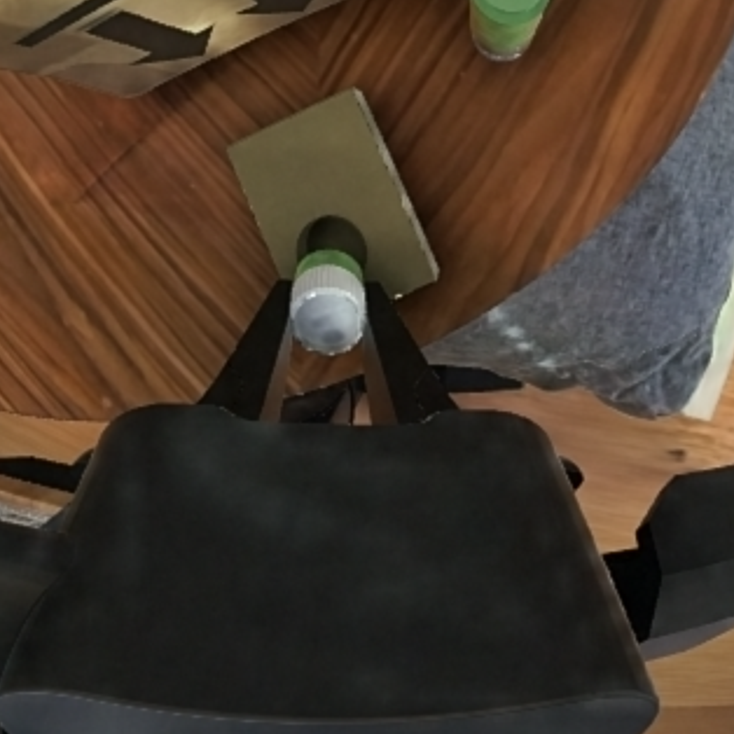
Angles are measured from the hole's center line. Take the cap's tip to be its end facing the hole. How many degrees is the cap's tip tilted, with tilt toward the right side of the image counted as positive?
-10.5°

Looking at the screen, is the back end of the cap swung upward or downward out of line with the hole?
downward

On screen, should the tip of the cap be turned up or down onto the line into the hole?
down

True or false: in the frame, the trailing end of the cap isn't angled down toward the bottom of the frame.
False

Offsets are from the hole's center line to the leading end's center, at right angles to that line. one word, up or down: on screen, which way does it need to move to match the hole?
up

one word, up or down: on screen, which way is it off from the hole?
down

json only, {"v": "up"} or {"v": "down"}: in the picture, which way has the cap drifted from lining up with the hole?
{"v": "down"}
